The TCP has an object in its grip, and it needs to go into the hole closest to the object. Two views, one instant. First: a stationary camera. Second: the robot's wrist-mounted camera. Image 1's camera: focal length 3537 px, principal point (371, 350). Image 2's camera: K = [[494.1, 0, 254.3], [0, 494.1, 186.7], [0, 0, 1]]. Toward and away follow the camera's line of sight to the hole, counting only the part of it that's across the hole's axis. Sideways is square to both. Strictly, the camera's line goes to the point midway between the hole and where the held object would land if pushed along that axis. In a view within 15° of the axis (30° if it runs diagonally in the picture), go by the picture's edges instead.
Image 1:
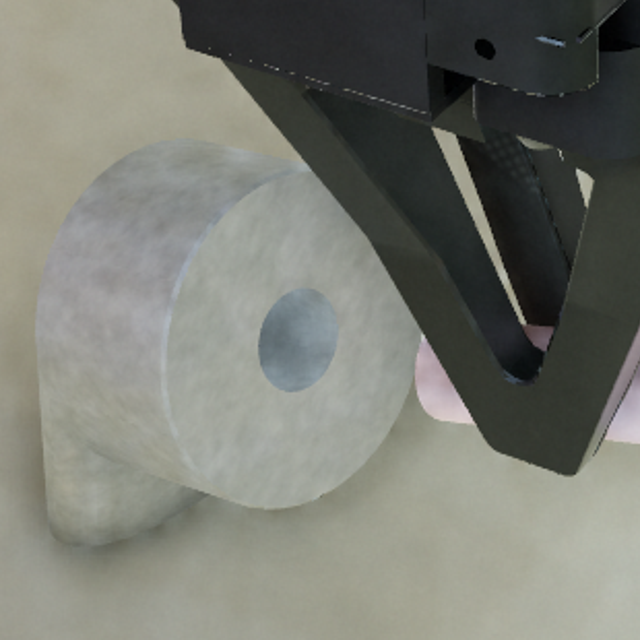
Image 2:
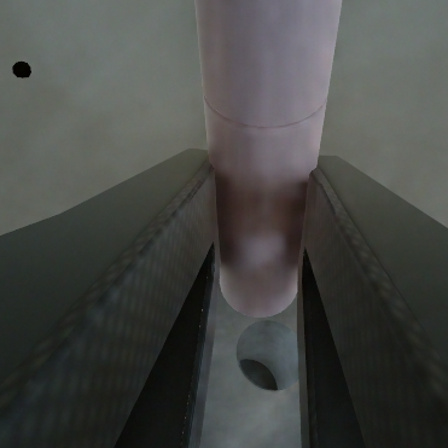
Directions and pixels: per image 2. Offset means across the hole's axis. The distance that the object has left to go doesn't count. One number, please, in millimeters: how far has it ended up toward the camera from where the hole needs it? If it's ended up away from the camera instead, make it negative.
-1.1 mm

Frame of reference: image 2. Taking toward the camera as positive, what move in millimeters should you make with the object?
1.1 mm

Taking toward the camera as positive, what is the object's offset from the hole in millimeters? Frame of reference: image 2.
-1.1 mm

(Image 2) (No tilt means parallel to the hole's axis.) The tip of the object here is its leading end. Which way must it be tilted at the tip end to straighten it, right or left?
left

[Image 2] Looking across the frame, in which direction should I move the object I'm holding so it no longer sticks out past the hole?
To the right.

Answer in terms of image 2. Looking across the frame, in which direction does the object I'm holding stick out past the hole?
To the left.

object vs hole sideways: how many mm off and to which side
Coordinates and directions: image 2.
8.1 mm, left
